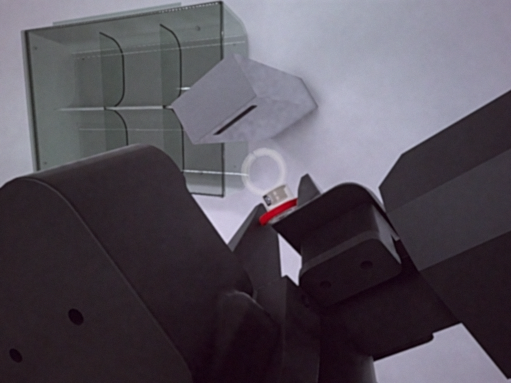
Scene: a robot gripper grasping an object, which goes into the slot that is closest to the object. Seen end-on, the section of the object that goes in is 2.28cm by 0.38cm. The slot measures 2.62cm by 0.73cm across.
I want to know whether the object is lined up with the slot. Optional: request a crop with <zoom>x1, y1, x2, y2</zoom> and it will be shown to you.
<zoom>170, 60, 350, 240</zoom>
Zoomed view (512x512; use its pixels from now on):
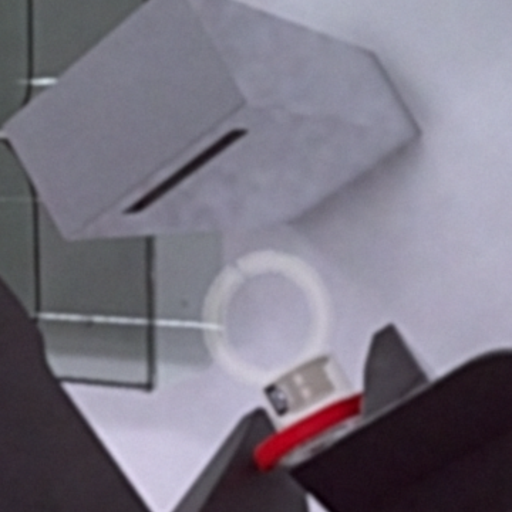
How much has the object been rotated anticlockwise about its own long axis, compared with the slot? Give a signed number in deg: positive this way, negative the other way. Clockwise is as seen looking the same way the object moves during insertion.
-6.0
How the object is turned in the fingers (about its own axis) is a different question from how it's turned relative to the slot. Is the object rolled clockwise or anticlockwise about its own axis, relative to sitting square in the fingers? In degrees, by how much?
clockwise, 5.0°
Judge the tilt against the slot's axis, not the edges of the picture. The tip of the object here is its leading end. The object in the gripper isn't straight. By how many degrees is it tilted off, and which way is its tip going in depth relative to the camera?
6.9°, tip away from the camera
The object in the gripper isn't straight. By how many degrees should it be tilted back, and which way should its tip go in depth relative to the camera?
6.9°, tip toward the camera
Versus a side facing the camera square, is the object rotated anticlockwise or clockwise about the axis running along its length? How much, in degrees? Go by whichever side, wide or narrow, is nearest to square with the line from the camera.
anticlockwise, 17.6°
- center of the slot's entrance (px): (184, 172)
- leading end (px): (235, 262)
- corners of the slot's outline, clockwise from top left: (118, 214), (233, 127), (251, 130), (139, 213)
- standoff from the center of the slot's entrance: 18.0 mm
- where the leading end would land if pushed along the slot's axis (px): (183, 172)
